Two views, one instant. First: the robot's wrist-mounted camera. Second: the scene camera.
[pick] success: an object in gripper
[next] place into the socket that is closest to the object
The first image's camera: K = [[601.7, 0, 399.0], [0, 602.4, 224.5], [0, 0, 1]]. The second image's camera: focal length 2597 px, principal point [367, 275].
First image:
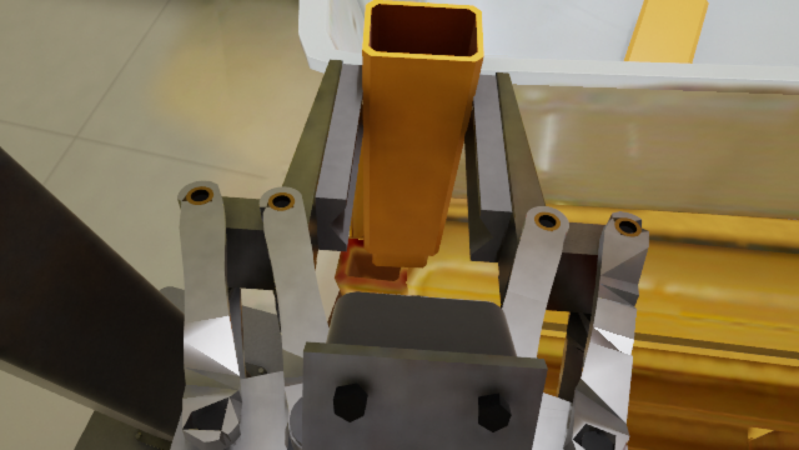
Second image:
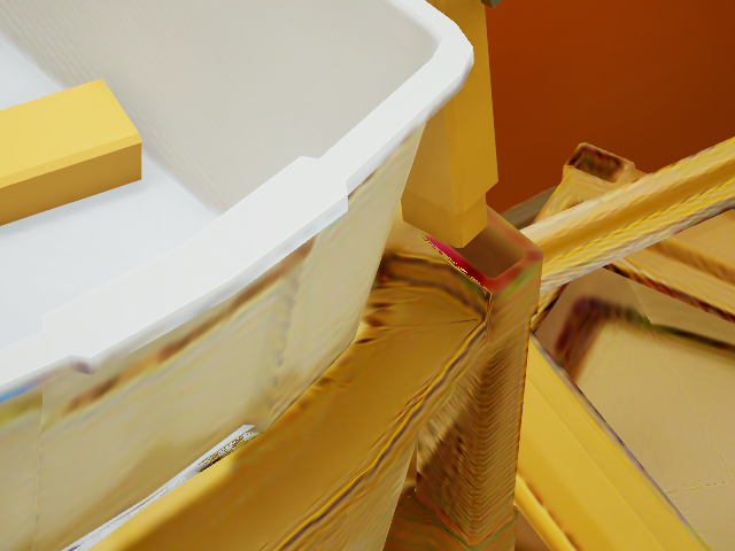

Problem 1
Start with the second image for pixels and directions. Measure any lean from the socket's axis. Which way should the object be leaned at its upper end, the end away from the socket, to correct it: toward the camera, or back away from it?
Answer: Toward the camera
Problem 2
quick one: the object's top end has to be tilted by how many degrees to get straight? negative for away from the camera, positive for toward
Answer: +5°
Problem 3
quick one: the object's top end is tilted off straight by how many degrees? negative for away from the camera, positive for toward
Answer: -5°
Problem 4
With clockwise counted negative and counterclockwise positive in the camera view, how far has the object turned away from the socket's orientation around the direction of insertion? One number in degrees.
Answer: +8°
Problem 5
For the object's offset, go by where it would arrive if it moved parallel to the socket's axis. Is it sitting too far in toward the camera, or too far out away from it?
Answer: Too far out away from it
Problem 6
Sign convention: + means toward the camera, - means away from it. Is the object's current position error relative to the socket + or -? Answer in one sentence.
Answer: The error is -.
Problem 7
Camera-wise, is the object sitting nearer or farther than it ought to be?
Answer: farther
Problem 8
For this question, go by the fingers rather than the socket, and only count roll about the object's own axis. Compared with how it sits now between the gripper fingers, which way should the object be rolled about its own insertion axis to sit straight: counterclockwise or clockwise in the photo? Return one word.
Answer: clockwise
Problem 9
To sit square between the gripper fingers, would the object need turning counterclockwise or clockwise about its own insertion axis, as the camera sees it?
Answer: Clockwise
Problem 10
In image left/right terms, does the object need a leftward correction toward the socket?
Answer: No
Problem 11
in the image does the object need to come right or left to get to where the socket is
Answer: right
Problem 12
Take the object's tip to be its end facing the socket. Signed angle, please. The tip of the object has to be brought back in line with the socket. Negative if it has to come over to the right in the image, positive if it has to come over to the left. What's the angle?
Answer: 6°
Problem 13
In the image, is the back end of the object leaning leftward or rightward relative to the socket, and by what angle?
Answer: Leftward, 6°
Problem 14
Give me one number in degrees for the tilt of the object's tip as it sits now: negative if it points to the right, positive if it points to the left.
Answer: -6°
